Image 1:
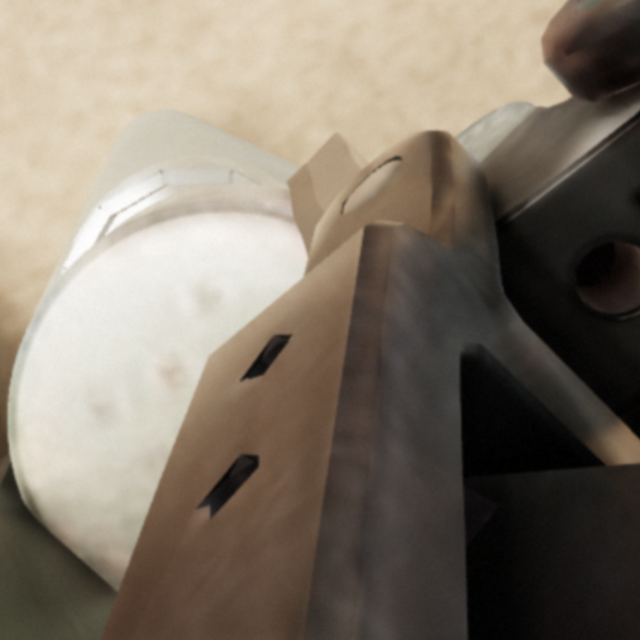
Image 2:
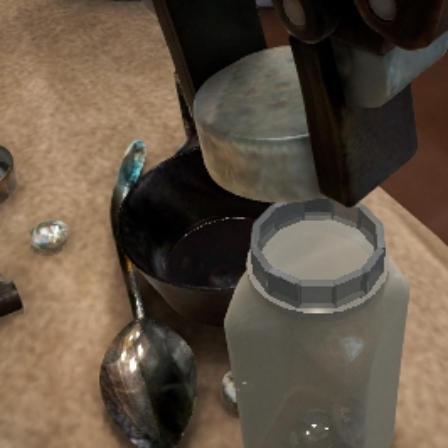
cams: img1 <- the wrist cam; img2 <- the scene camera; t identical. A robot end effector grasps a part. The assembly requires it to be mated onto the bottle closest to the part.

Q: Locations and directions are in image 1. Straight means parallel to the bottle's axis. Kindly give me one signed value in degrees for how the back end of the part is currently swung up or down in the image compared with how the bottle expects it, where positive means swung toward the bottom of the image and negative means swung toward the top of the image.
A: +5.0°
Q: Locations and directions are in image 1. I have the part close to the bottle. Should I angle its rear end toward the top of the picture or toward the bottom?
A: Top
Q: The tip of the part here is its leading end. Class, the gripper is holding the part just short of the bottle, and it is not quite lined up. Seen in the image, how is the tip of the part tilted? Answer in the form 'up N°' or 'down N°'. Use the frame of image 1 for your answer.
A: up 5.0°
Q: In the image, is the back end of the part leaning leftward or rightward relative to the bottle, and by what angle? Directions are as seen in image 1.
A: Leftward, 2.3°
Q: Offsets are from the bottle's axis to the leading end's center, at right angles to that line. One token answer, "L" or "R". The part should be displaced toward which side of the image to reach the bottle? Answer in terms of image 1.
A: L
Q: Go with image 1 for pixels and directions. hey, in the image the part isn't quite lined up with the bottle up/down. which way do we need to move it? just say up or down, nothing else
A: up
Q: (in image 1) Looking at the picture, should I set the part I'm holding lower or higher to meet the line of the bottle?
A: higher
